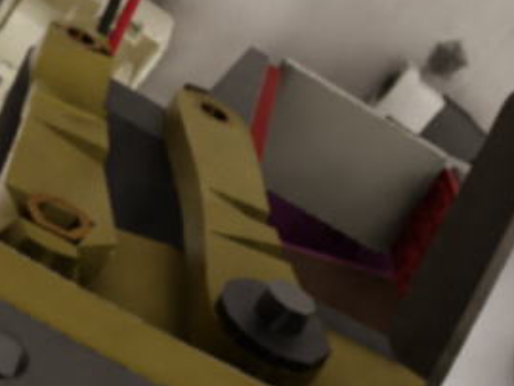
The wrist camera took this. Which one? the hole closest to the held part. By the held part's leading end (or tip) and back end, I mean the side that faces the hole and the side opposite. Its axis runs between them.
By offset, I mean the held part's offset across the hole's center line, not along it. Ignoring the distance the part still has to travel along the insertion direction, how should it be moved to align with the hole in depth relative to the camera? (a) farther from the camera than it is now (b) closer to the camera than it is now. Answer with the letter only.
a
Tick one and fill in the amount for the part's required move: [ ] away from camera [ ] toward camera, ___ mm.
Away from camera, 2.9 mm
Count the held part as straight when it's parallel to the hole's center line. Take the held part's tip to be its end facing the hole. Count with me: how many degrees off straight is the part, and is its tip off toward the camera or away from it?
13 degrees, toward the camera.
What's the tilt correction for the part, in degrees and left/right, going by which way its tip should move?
7° right
